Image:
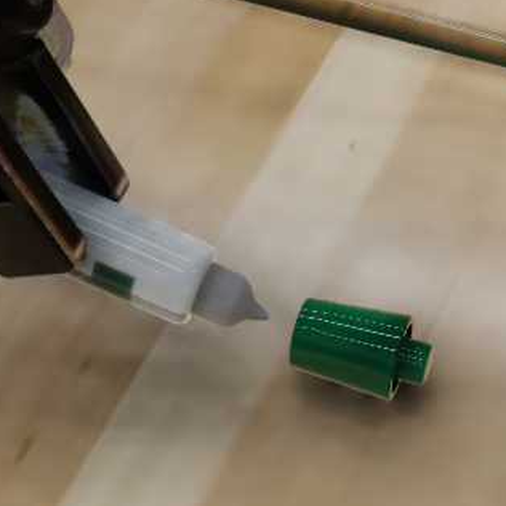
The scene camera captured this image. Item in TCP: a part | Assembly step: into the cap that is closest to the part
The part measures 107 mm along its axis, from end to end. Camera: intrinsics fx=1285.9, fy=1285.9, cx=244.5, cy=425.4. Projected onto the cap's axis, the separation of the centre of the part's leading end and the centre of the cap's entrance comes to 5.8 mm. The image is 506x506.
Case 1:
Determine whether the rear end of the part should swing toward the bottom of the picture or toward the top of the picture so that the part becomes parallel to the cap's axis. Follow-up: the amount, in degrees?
down, 9°

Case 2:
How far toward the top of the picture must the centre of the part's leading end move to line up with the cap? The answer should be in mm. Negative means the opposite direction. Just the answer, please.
-1

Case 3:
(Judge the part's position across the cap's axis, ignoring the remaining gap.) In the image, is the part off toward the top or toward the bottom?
Top

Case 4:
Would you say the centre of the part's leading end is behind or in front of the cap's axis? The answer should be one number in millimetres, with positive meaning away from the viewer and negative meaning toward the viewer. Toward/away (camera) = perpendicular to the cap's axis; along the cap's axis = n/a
-6

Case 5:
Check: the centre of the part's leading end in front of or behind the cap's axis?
in front

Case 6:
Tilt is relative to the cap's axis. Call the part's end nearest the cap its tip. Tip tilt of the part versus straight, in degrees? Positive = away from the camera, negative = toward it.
+11°
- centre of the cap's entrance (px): [300, 331]
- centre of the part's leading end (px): [268, 318]
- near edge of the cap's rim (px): [294, 330]
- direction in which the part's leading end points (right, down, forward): [0.91, 0.41, -0.01]
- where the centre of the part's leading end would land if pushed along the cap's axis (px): [296, 325]
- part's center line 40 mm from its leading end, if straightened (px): [89, 271]
